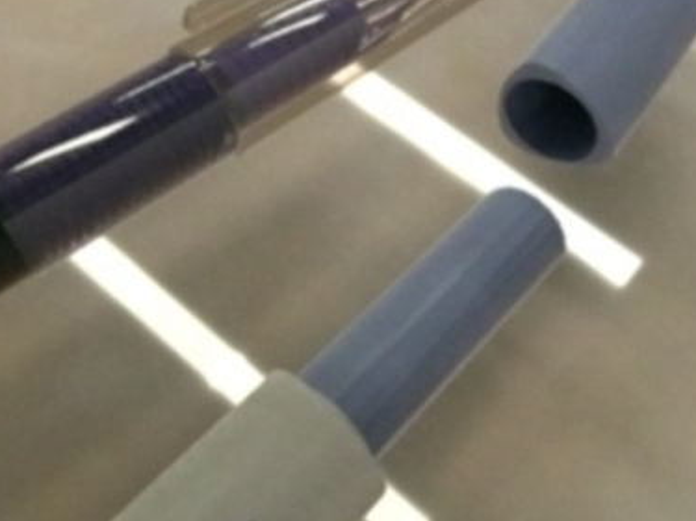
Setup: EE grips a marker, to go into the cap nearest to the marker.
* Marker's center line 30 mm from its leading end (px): [303, 452]

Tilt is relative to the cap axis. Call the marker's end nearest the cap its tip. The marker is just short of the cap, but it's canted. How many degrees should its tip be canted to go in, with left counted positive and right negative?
+6°

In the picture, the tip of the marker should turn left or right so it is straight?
left
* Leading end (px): [524, 226]

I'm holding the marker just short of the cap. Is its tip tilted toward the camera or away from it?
Away from the camera.

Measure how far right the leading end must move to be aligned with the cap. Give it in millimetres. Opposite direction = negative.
-4.1

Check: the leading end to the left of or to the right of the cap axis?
Right

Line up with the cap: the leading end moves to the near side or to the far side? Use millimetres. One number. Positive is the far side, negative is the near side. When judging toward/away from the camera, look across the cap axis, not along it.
-2.6

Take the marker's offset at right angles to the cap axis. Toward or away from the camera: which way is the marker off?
Away from the camera
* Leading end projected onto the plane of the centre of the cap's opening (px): [573, 159]

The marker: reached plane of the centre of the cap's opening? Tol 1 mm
No
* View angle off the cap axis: 50 degrees
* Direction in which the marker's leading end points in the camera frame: [0.63, -0.56, 0.53]
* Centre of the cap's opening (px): [549, 121]
